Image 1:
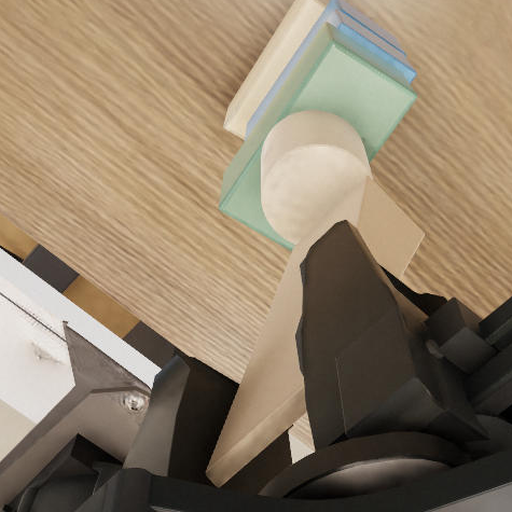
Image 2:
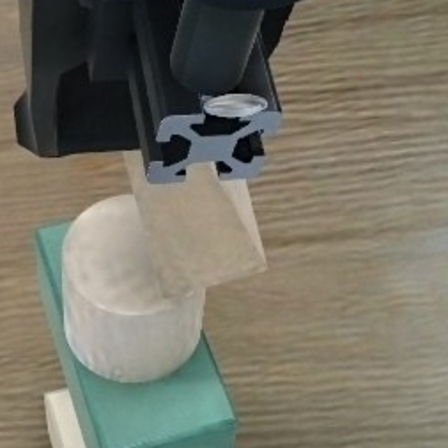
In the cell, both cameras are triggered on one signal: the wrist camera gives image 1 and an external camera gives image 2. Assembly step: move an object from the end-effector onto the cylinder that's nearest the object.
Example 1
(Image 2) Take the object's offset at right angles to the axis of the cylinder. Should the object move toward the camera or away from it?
toward

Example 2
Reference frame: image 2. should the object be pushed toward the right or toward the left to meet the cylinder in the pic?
toward the left

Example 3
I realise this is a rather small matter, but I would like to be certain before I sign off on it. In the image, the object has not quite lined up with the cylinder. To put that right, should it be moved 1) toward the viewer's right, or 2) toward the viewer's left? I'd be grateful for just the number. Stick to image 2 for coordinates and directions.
2

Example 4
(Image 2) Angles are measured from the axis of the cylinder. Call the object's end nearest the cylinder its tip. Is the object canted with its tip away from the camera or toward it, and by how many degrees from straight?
Tip away from the camera, 7°

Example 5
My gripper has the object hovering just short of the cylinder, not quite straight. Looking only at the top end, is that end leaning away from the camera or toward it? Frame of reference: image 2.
Toward the camera.

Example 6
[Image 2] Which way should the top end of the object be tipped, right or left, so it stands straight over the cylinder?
It should be tipped right.

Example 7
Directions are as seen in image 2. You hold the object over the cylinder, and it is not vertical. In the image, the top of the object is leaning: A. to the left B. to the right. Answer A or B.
A

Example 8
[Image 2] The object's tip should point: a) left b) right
a
